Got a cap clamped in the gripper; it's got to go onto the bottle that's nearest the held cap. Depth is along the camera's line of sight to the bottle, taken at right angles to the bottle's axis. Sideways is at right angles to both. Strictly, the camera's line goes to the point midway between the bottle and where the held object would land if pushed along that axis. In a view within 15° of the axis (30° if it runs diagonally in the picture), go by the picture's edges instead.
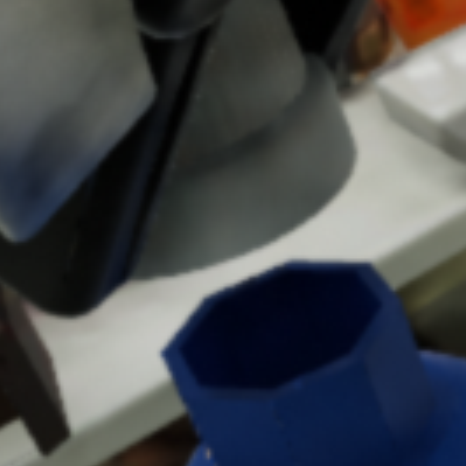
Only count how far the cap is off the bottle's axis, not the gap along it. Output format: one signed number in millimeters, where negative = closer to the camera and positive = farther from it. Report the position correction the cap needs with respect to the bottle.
-4.8
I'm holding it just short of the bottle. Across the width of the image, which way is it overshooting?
To the left.
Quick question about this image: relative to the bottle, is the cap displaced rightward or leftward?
It's displaced leftward.
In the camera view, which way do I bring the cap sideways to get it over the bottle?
To the right
